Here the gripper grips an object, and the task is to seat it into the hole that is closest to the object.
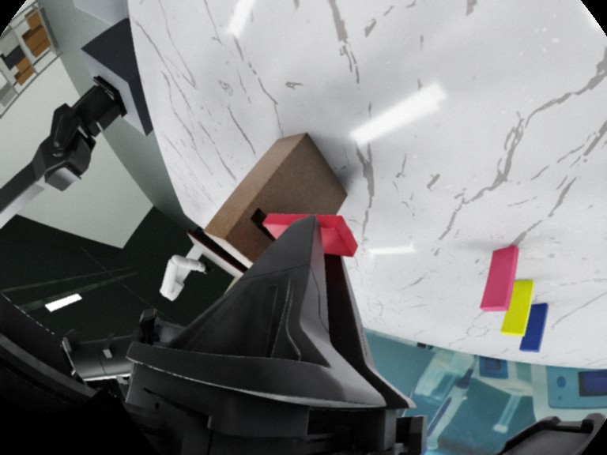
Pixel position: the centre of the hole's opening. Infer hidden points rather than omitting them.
[266, 225]

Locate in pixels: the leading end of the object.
[275, 230]

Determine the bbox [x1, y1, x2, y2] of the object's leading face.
[261, 213, 288, 247]

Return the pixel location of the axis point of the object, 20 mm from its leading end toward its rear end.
[304, 233]

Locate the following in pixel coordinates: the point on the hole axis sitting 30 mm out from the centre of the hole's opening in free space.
[302, 232]

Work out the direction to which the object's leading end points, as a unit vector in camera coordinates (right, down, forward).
[-0.75, -0.05, 0.66]

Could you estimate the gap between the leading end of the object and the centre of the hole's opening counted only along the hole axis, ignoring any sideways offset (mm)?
11.4

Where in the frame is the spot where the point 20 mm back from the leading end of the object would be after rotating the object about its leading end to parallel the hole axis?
[301, 236]

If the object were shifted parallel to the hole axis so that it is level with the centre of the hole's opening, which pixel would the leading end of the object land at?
[263, 228]

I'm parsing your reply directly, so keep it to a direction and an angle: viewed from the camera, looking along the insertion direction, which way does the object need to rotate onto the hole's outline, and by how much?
counterclockwise 4.0°

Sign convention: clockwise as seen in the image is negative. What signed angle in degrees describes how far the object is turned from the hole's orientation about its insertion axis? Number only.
-4.0

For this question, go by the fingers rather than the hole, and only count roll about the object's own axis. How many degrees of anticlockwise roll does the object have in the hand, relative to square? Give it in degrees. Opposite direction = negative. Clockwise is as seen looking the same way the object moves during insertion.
-1.8

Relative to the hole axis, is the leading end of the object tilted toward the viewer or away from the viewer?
toward

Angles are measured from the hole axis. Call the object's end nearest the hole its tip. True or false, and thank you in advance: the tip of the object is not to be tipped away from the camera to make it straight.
False

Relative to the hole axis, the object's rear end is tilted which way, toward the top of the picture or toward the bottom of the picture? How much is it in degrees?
4.6° up

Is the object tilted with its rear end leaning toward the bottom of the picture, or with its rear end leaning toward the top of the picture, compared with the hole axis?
up

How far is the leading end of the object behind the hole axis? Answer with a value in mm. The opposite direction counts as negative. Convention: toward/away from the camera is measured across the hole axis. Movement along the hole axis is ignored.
-1.4

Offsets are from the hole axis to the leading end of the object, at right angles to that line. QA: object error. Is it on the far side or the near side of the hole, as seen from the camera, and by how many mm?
Near side, 1.4 mm

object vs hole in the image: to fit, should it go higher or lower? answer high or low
high

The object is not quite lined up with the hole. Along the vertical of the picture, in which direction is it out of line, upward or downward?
Downward
